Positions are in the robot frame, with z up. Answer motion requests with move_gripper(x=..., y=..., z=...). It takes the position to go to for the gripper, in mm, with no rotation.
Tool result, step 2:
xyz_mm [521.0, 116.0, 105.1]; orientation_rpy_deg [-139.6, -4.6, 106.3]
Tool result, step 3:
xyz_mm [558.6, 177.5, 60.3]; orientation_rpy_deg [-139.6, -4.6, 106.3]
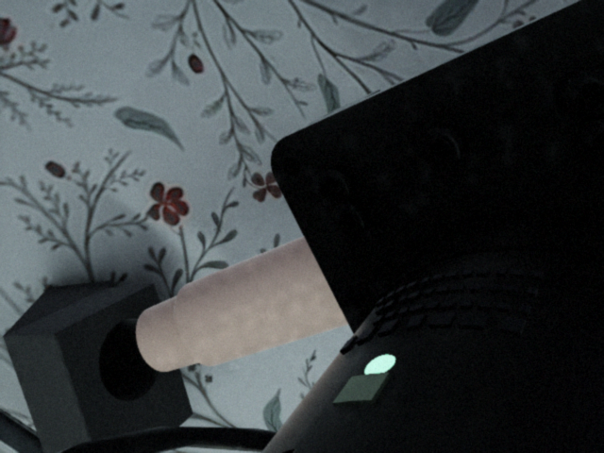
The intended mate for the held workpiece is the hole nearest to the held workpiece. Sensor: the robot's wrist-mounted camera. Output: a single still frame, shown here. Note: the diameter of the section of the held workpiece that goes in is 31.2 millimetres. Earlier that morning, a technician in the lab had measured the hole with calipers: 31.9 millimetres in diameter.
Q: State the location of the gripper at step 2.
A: [521.0, 116.0, 105.1]
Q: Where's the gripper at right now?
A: [558.6, 177.5, 60.3]
